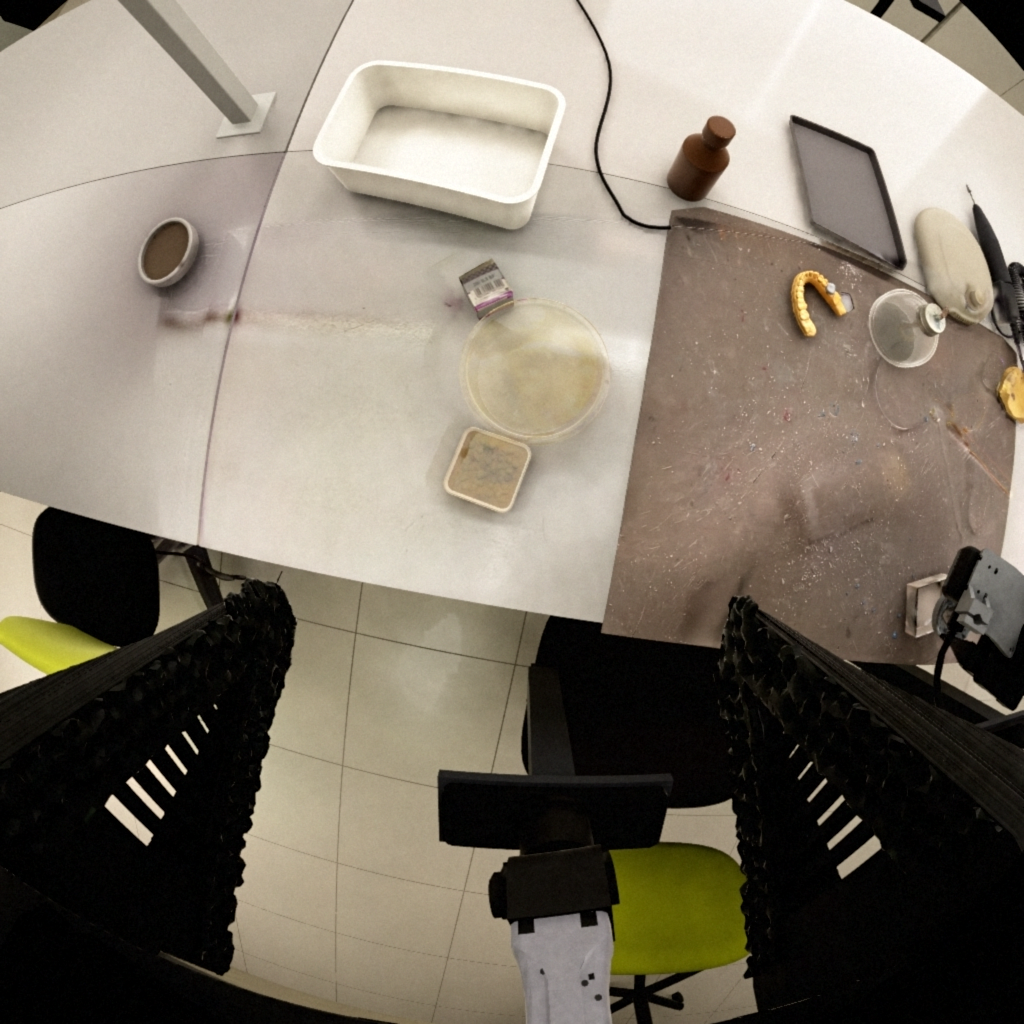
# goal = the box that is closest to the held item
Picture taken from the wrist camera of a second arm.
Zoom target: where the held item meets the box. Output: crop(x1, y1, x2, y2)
crop(850, 560, 970, 680)
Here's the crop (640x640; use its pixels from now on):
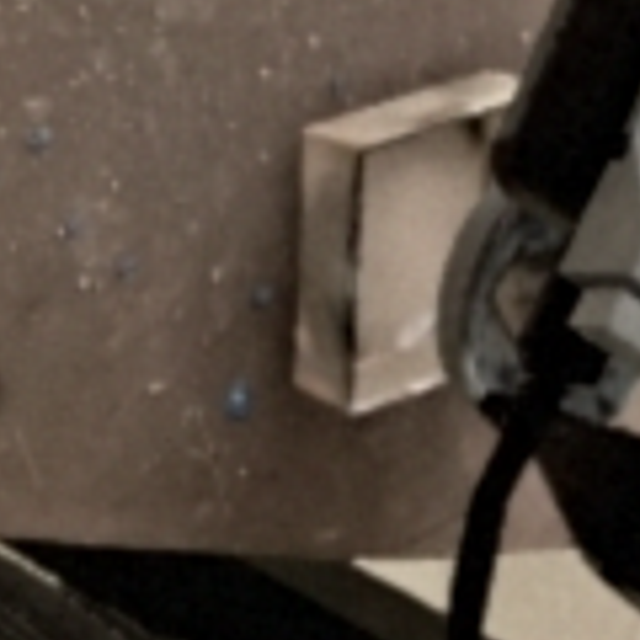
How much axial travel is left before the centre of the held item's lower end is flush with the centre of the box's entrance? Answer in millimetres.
29 mm
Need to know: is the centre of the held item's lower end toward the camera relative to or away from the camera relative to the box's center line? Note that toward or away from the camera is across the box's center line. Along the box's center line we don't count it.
Toward
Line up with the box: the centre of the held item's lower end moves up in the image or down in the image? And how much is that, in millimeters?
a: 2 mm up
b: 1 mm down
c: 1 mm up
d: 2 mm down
a
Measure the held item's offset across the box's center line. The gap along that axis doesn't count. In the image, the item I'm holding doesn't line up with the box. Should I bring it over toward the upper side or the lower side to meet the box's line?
upper
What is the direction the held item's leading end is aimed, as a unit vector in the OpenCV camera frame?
[0.22, 0.04, 0.97]
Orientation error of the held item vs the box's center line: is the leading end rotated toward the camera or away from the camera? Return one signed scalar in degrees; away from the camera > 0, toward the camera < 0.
13
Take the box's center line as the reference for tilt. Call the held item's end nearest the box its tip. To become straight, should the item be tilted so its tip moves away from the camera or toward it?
It should be tilted so its tip moves toward the camera.
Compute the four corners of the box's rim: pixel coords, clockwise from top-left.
[365, 151], [544, 90], [531, 341], [352, 410]
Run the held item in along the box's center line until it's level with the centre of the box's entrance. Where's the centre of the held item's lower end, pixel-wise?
[435, 255]
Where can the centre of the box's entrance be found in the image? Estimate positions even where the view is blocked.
[452, 249]
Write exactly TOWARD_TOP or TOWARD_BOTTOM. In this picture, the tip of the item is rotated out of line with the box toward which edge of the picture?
TOWARD_BOTTOM
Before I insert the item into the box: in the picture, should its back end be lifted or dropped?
Dropped
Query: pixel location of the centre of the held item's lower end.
[536, 294]
